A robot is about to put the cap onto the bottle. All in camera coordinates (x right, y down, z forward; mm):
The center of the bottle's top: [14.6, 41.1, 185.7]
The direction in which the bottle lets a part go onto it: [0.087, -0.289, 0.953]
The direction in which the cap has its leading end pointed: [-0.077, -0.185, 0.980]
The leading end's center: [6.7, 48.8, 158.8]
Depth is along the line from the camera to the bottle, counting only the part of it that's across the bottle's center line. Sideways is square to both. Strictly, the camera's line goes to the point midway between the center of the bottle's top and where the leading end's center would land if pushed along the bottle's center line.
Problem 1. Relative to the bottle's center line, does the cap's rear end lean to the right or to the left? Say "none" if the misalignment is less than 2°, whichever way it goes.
right
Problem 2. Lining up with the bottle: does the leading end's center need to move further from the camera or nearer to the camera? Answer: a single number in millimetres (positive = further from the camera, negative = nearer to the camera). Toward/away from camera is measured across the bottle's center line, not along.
0
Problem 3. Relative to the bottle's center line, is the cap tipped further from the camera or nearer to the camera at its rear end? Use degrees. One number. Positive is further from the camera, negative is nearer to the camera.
-6
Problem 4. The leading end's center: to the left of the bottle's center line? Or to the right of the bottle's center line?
left
